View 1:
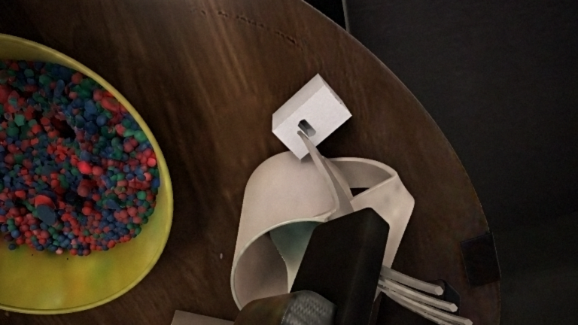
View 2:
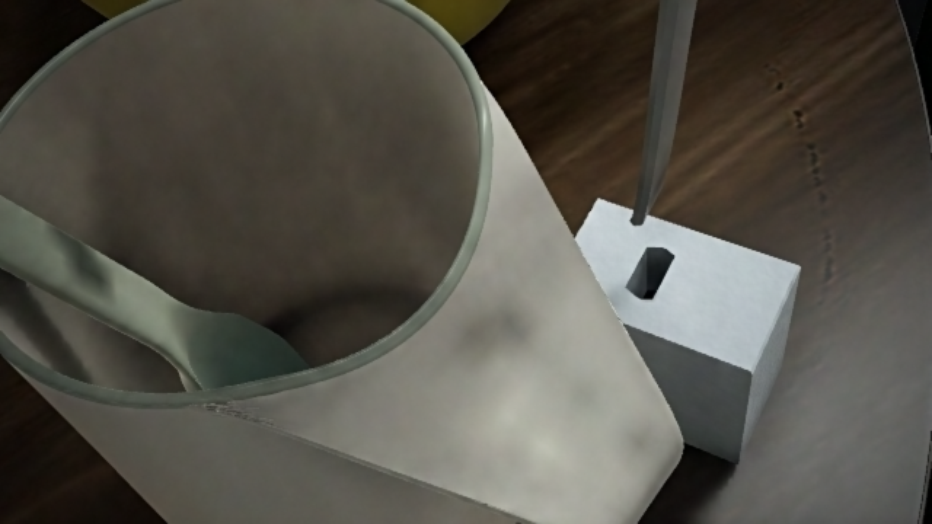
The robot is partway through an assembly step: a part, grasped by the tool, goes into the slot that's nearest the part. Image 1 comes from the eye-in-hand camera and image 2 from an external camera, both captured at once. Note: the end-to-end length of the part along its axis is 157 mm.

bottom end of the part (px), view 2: [645, 207]
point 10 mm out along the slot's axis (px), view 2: [649, 242]

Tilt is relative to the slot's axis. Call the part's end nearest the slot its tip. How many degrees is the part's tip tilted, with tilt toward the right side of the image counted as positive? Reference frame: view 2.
-5°

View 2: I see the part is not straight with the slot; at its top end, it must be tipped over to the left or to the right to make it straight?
It must be tipped to the left.
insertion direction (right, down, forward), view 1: [-0.03, -0.38, 0.92]

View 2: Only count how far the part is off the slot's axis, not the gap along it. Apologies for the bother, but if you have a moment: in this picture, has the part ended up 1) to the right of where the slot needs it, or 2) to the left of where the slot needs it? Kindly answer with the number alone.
2

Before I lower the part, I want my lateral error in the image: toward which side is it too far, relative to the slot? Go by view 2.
The left.
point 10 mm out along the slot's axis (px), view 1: [308, 133]
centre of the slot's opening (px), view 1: [306, 128]
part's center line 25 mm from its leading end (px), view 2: [657, 123]
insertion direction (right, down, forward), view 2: [0.14, 0.57, 0.81]
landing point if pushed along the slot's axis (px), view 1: [301, 127]
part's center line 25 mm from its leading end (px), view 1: [311, 149]

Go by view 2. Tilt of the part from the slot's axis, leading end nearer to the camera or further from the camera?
further
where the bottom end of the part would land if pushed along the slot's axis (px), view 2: [645, 258]
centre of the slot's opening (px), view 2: [649, 272]
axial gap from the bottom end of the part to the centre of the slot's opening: 17 mm
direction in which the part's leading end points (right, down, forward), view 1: [-0.13, -0.33, 0.93]
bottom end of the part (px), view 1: [303, 136]

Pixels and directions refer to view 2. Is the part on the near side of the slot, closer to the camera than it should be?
No

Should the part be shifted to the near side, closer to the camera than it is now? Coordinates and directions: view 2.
Yes
